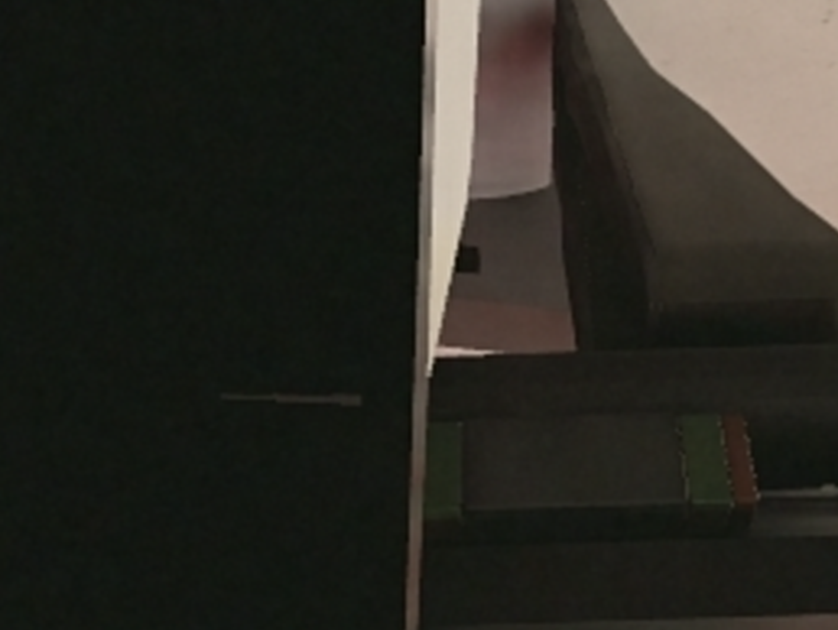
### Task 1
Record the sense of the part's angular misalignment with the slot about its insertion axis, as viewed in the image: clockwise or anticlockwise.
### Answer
anticlockwise

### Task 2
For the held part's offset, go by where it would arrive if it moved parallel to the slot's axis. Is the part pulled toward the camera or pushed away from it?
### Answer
pushed

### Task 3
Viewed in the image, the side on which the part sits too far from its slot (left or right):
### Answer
Right

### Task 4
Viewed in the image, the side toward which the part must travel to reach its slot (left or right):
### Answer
Left

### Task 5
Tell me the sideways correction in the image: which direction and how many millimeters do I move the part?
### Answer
Left, 13 mm

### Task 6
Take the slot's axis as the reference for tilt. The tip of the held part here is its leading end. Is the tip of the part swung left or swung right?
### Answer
It's swung right.
